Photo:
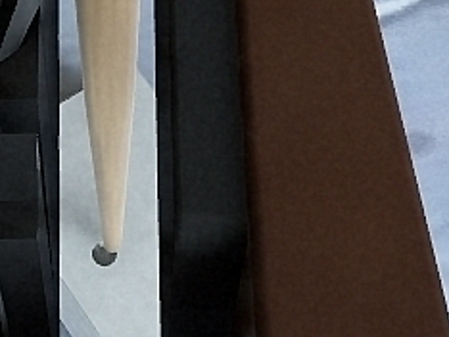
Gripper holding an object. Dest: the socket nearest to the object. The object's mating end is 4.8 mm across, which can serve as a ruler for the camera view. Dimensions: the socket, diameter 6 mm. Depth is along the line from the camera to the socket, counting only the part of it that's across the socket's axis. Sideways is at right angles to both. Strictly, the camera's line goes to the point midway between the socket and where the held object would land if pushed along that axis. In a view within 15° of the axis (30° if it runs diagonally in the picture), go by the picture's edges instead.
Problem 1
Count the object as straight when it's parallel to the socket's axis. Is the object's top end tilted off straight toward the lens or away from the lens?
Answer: Toward the lens, 8 degrees.
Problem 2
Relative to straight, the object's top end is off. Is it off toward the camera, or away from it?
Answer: toward
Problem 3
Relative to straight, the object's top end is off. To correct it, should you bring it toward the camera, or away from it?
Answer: away
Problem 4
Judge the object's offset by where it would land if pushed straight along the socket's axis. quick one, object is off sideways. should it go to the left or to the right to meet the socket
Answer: to the left
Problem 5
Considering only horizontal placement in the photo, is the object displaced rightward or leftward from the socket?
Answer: It's displaced rightward.
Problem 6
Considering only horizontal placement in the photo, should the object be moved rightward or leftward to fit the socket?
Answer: It should be moved leftward.
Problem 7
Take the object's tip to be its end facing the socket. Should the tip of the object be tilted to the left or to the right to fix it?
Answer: The tip should be tilted to the left.
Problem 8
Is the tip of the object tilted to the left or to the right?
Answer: The tip is tilted to the right.
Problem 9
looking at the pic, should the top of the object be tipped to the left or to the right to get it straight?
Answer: right
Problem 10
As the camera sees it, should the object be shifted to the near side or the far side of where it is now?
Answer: the near side
